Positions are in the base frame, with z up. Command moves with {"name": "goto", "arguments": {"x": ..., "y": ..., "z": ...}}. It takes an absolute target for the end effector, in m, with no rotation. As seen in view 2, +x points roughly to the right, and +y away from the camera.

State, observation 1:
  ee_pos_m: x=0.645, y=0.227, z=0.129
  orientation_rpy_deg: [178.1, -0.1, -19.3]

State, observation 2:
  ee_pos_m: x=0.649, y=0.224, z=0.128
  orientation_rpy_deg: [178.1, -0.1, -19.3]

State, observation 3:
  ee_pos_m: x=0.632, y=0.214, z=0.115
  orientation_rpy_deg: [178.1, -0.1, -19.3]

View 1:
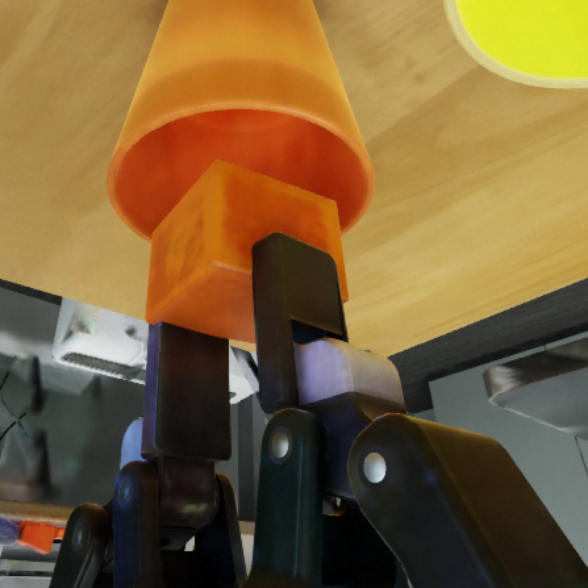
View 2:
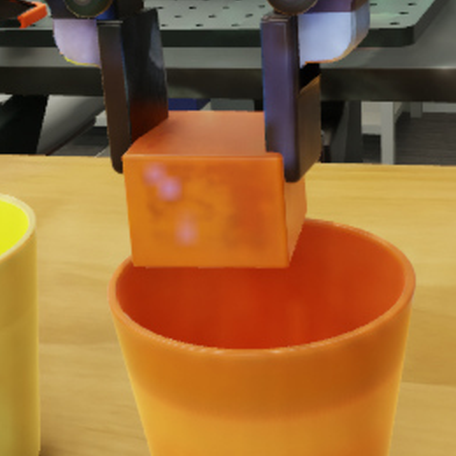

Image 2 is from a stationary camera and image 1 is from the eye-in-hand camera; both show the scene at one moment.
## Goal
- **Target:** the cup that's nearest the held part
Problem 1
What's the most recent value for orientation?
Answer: [178.1, -0.1, -19.3]
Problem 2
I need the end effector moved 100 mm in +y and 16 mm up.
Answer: {"name": "goto", "arguments": {"x": 0.632, "y": 0.314, "z": 0.131}}
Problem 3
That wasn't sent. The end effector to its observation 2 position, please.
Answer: {"name": "goto", "arguments": {"x": 0.649, "y": 0.224, "z": 0.128}}
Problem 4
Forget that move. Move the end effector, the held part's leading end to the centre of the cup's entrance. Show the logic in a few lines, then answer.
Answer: Now at x=0.632, y=0.214, z=0.115
Move by x=0.008, y=0.003, z=-0.012
x: 0.632 + 0.008 = 0.640
y: 0.214 + 0.003 = 0.217
z: 0.115 - 0.012 = 0.103
Final answer: {"name": "goto", "arguments": {"x": 0.640, "y": 0.217, "z": 0.103}}
